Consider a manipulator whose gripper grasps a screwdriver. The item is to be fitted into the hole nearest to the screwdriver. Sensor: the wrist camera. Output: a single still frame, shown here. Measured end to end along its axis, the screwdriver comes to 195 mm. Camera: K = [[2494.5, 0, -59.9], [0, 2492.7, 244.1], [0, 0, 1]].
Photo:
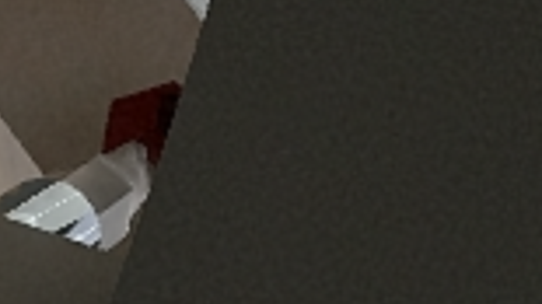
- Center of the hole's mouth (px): (162, 147)
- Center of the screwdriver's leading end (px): (141, 164)
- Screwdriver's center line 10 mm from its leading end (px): (106, 191)
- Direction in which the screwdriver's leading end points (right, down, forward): [0.36, -0.24, 0.90]
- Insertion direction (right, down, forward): [0.35, -0.25, 0.91]
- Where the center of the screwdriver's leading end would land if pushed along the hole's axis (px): (147, 160)
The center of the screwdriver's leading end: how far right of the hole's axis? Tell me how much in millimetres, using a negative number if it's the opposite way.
-1.2
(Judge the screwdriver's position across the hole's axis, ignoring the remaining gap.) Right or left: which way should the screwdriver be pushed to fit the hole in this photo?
It should be pushed to the right.
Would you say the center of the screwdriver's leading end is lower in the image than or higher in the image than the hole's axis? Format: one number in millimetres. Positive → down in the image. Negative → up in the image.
1.2
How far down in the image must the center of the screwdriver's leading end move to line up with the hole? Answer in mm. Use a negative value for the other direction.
-1.2
